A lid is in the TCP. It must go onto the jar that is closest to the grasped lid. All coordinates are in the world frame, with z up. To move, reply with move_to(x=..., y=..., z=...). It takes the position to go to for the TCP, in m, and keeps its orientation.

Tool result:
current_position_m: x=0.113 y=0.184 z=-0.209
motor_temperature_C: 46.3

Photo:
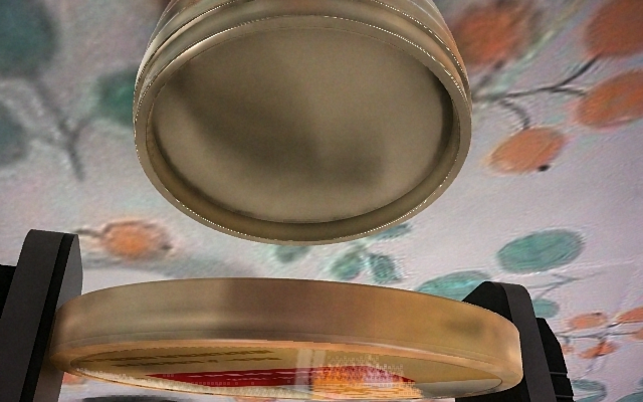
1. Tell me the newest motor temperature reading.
46.3 C
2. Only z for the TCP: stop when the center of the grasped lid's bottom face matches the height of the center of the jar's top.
move_to(x=0.113, y=0.184, z=-0.251)
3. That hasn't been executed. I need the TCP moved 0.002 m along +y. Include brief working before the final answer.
Now at x=0.113 y=0.184 z=-0.209
Move by x=0.000 y=0.002 z=0.000
x: 0.113 + 0.000 = 0.113
y: 0.184 + 0.002 = 0.186
z: -0.209 + 0.000 = -0.209
So: move_to(x=0.113, y=0.186, z=-0.209)
